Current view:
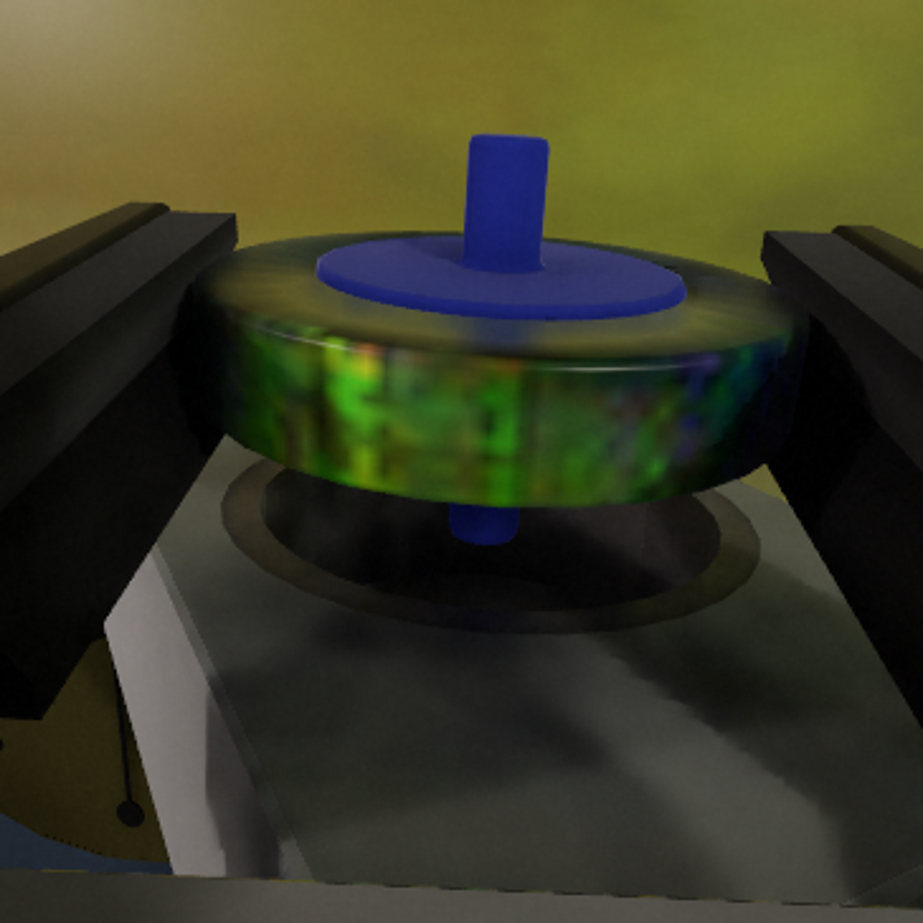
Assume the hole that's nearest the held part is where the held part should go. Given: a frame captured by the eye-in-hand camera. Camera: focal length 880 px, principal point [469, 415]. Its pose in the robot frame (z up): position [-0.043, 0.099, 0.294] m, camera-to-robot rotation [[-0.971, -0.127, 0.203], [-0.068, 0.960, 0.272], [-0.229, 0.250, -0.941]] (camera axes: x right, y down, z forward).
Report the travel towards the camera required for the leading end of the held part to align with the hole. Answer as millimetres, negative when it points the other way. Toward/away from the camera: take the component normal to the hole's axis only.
-19.6

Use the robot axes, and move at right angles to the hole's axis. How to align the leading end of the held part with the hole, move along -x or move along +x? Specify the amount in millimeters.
+x, 3.0 mm

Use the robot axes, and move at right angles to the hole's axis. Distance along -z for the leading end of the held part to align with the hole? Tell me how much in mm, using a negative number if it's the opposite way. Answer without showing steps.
19.4

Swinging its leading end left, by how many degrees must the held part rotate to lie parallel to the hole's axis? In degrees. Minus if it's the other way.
0.6

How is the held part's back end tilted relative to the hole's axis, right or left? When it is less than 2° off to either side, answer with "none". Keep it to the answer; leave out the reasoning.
none

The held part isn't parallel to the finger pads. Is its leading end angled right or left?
Left

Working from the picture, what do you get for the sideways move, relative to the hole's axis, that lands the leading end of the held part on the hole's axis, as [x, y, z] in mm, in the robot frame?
[3.0, 0.0, -19.4]

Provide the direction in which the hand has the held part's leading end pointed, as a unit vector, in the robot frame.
[0.00, 1.00, -0.08]

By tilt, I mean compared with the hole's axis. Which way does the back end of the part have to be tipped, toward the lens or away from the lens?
Away from the lens

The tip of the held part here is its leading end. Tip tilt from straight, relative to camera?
4.3° away from the camera.

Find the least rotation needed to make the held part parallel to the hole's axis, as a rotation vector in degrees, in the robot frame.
[4, 0, 0]
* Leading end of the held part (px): [483, 531]
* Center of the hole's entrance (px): [490, 501]
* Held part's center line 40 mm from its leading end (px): [507, 170]
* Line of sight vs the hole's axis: 68.8°
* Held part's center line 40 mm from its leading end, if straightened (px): [511, 169]
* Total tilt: 4.3°
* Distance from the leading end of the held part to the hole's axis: 19.7 mm
